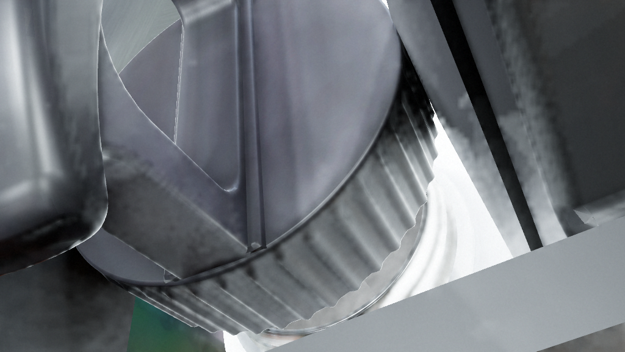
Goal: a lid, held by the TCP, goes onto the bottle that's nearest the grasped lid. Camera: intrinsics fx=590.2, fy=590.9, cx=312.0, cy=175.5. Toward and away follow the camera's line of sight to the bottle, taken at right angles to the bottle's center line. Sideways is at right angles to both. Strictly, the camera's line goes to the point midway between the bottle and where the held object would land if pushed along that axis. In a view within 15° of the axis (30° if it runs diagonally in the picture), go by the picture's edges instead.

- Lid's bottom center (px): (275, 173)
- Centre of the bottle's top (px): (311, 218)
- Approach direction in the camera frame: [0.43, 0.57, 0.70]
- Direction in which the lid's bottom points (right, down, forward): [0.43, 0.54, 0.72]
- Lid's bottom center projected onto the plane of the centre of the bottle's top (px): (319, 227)

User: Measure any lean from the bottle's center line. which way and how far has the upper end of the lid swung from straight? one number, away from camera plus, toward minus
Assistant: -2°

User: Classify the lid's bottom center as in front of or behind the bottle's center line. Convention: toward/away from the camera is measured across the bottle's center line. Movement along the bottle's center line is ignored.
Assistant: In front

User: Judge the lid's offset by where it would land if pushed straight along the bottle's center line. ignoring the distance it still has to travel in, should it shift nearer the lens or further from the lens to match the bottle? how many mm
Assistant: further from the lens, 3.7 mm
